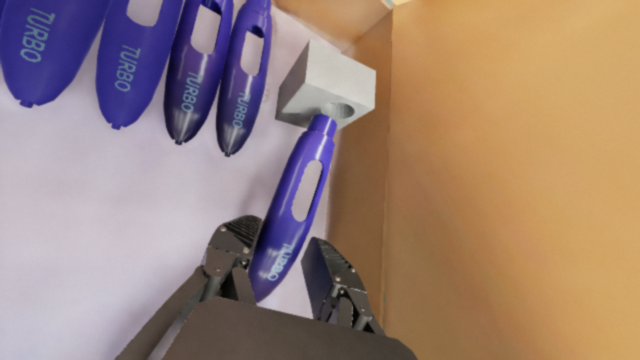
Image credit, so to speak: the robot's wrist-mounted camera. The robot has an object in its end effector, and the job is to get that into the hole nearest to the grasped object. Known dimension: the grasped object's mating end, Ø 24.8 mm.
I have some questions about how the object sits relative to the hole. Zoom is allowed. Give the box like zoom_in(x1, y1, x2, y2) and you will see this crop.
zoom_in(240, 80, 400, 240)
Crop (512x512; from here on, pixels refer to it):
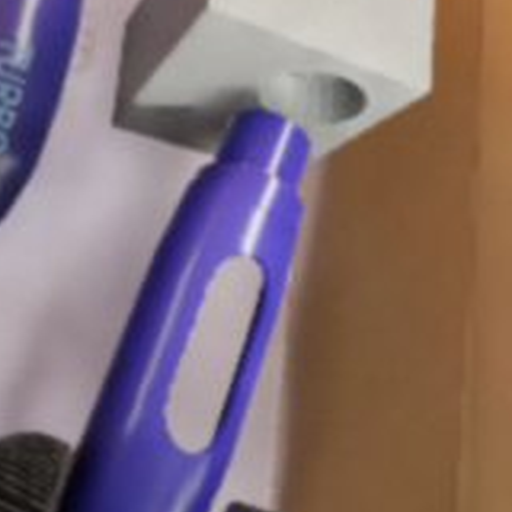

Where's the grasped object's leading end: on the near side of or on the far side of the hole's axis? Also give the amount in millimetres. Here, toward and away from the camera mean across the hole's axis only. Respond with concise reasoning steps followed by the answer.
Leading end at [271, 132], hole at [312, 100]
Gap along the axis ≈ 10.8 mm
Pushed straight in, it lands at [274, 98]
Its miss has a component of 0.3 px to the far side
Scale that way ≈ 1.72 px/mm
Offset = 0.3 / 1.72 = 0.2 mm
Answer: far side, 0.2 mm

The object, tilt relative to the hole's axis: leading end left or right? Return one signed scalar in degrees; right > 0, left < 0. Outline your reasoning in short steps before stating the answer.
Leading end at [271, 132]
50 mm back along its center line: [212, 292]
If it were straight, that would be at [256, 304]
The difference has a component of 43.9 px left
At about 3.71 px/mm, that's 43.9 / 3.71 = 11.8 mm
Its rear end leans asin(11.8 / 50) = 14° that way, so its leading end points right
Answer: 14

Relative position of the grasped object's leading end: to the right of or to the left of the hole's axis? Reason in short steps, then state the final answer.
Leading end at [271, 132], hole at [312, 100]
Gap along the axis ≈ 10.8 mm
Pushed straight in, it lands at [274, 98]
Its miss has a component of 39.0 px left
Scale that way ≈ 3.49 px/mm
Offset = 39.0 / 3.49 = 11.2 mm
Answer: left

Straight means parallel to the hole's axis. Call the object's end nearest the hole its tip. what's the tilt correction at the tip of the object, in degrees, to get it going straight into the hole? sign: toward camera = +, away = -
+4°

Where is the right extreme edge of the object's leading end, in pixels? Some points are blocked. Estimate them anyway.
[312, 145]

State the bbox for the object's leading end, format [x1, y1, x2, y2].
[230, 106, 312, 156]

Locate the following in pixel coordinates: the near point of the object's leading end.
[272, 109]

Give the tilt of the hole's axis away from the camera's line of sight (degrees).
62°

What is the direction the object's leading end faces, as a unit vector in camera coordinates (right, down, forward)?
[0.32, -0.92, 0.25]

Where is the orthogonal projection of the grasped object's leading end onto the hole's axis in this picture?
[310, 135]
